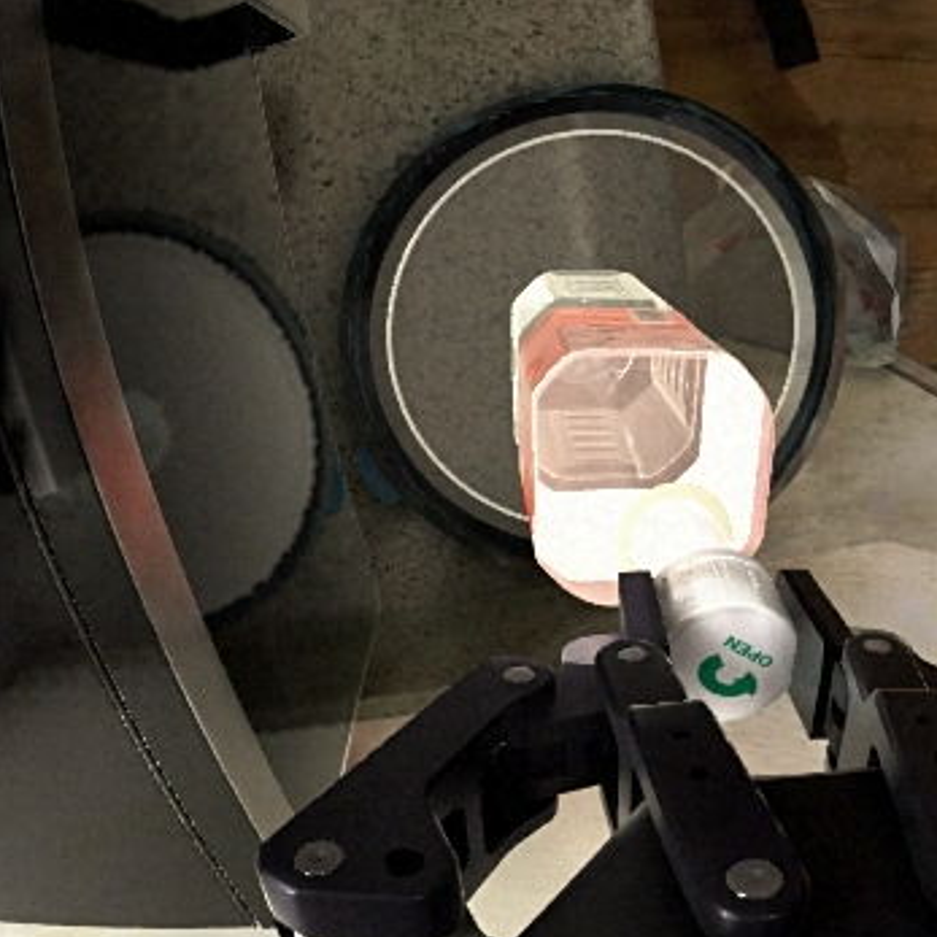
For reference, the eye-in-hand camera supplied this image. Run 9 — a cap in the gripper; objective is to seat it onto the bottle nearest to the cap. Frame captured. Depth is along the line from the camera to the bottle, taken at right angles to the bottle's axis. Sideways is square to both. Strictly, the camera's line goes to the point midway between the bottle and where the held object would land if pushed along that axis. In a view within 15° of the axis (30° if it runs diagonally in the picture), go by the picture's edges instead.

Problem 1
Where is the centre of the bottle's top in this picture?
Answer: x=693, y=576
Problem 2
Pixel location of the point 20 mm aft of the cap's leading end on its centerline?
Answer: x=722, y=658
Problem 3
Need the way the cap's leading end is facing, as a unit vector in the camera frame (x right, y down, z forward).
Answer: [-0.03, -0.45, 0.89]
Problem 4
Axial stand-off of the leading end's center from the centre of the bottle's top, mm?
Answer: 20.2 mm
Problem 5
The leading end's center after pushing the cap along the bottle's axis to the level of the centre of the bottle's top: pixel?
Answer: x=689, y=566
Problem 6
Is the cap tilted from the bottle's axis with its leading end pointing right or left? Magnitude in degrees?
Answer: right, 4 degrees
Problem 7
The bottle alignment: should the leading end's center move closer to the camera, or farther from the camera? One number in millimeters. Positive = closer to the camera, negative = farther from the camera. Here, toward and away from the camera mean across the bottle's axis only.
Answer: -3.1
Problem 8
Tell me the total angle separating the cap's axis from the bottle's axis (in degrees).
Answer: 5 degrees
